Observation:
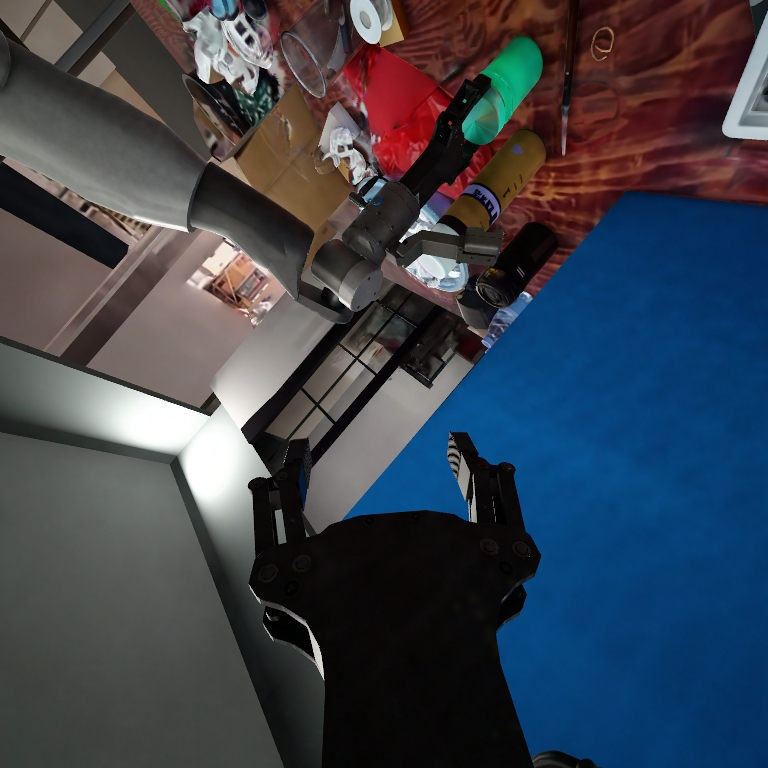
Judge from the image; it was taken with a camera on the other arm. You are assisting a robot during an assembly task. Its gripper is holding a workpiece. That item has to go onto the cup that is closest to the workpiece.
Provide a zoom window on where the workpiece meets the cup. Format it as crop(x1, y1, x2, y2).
crop(430, 40, 540, 150)
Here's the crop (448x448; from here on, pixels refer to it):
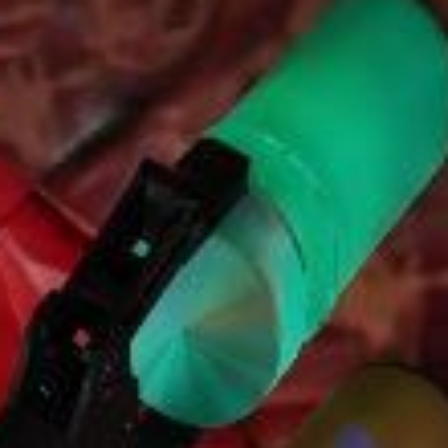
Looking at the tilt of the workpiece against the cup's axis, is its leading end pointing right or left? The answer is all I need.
Left
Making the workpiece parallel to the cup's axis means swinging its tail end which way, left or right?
Left
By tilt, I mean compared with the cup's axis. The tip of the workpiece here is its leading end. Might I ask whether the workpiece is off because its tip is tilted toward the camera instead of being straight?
No
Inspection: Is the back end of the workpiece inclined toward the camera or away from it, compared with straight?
The back end is inclined 3° toward the camera.
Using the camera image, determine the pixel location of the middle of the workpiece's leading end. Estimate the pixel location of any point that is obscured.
(210,289)
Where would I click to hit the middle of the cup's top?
(231,268)
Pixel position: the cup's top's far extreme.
(182,325)
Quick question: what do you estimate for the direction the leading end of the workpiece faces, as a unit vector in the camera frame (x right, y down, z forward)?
[0.57, -0.82, 0.04]
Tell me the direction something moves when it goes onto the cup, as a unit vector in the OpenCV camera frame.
[0.65, -0.76, 0.01]
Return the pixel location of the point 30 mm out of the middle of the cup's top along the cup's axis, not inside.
(168,341)
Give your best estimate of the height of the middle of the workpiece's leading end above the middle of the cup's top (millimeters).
9.1 mm
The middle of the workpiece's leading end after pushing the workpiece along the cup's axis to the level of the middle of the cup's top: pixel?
(229,267)
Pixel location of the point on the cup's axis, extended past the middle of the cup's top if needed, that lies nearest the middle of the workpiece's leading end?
(212,290)
